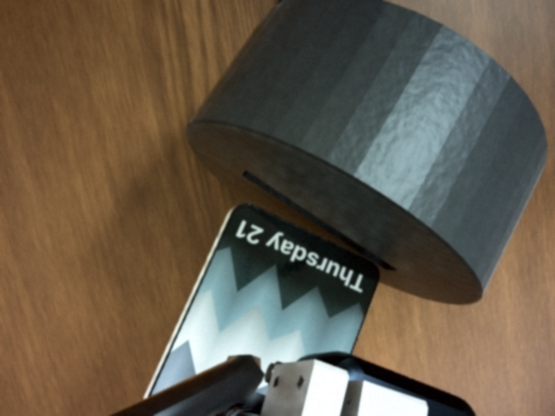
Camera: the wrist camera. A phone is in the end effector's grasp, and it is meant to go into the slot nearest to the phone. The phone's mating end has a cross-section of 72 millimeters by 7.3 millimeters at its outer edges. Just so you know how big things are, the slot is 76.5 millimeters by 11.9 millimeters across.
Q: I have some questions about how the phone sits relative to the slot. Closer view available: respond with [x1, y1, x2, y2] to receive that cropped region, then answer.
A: [160, 96, 480, 416]
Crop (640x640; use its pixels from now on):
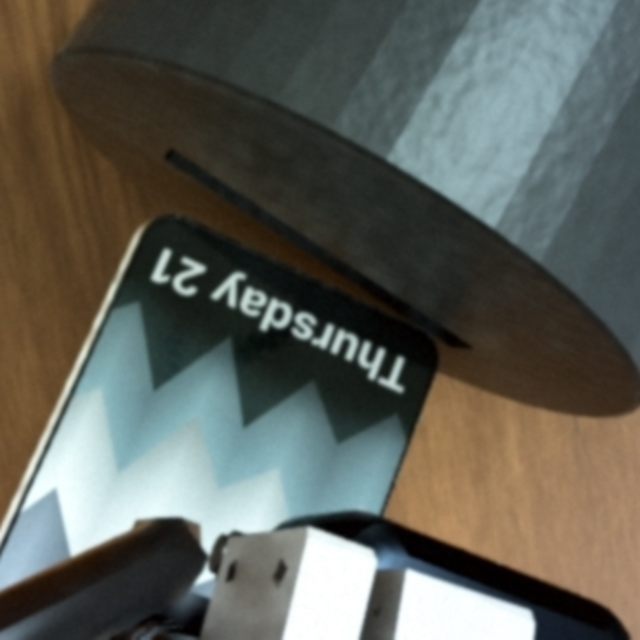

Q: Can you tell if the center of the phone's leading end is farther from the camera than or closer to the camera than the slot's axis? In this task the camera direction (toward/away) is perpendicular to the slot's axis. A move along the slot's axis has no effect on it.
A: Farther

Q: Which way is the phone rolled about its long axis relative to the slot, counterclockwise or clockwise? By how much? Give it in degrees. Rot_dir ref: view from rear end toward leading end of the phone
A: 2.2° clockwise

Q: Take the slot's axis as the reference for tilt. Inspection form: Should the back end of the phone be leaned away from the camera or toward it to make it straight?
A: The back end should be leaned 1.7° toward the camera.

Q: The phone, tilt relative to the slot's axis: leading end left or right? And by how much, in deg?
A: 7.9° left
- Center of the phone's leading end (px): [303, 272]
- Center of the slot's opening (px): [318, 253]
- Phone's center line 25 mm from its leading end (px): [258, 381]
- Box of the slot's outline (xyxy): [162, 147, 476, 349]
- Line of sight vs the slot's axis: 77.1°
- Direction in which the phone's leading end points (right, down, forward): [0.39, -0.90, 0.19]
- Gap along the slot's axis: 5 mm
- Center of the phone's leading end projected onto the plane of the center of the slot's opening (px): [314, 254]
